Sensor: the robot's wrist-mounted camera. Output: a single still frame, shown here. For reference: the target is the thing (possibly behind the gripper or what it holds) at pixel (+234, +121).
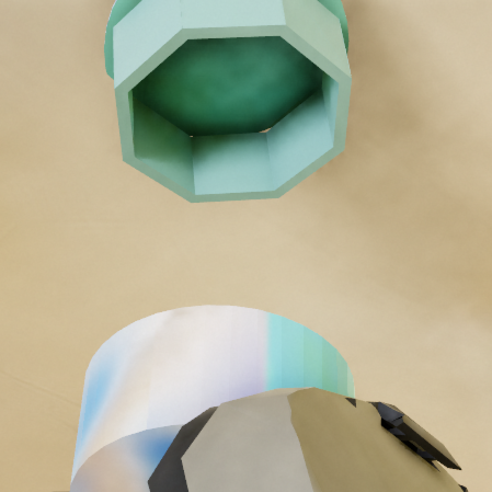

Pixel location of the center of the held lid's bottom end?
(218, 396)
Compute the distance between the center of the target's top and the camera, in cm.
12.6 cm
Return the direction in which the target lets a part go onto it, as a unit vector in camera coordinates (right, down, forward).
[-0.10, -0.78, 0.61]
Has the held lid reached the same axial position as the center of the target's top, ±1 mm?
No
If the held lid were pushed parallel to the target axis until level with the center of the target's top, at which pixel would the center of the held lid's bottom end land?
(205, 213)
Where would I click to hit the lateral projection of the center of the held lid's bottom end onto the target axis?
(252, 309)
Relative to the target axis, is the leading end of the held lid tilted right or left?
Right
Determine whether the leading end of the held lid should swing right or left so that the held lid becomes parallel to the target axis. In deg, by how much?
Left, 5°
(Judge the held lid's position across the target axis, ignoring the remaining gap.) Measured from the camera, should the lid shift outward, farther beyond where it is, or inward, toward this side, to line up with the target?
Inward
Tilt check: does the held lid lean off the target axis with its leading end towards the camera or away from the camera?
Towards
